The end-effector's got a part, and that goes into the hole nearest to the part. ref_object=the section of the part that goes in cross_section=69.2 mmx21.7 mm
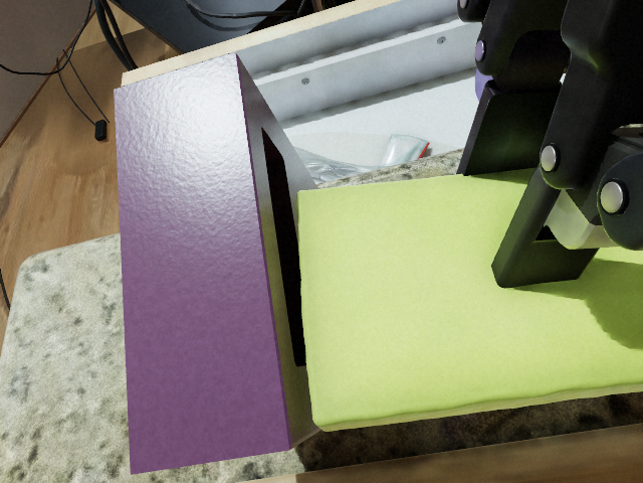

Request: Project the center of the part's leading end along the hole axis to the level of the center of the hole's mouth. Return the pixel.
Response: (294, 308)
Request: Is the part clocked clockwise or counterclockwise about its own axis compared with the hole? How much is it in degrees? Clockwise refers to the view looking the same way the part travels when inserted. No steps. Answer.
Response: 13° clockwise
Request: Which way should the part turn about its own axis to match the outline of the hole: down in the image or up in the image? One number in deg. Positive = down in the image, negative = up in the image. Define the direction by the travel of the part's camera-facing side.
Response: 13
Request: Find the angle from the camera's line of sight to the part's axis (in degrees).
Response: 86
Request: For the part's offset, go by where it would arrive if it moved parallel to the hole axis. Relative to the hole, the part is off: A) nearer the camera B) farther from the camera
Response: A
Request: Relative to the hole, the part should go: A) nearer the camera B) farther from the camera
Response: B
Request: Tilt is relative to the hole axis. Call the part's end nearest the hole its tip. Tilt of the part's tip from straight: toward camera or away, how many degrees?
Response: Toward, 8°
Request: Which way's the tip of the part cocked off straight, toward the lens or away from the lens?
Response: Toward
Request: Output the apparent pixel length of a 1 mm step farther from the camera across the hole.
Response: 0.8
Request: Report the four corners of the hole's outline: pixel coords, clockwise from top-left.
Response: (259, 122), (284, 158), (317, 366), (295, 366)
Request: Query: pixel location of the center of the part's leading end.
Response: (303, 306)
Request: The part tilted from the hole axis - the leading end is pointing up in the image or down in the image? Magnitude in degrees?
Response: 6° up
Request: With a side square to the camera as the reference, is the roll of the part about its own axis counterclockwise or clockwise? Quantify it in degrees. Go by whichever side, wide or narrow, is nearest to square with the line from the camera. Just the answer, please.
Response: 22° clockwise
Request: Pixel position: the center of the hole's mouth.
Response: (288, 245)
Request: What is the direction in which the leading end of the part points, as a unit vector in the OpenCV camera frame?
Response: [-0.99, 0.12, 0.02]
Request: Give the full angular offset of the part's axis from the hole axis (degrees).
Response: 10
